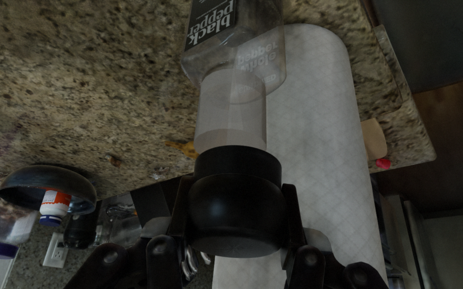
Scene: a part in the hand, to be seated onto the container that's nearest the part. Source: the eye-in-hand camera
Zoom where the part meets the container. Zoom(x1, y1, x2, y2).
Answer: zoom(140, 89, 340, 289)
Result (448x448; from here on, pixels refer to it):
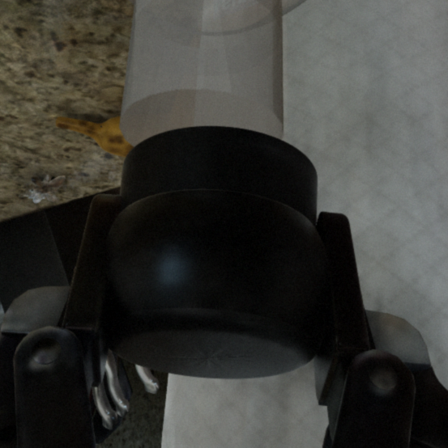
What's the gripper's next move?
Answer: Tilt the part's back end 4° away from the camera, pivoting on its leading end. Shift the part 5.1 mm left. Then guide it straight on.
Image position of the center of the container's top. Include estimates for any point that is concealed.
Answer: (201, 132)
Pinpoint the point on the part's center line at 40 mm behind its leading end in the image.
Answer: (208, 342)
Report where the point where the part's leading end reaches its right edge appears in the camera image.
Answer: (316, 184)
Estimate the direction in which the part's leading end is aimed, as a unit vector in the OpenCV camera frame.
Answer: [0.07, -0.84, 0.55]
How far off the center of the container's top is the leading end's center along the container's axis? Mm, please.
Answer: 12.5 mm
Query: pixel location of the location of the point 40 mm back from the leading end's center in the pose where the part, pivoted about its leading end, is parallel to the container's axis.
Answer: (212, 345)
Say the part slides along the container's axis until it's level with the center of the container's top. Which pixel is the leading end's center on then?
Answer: (221, 133)
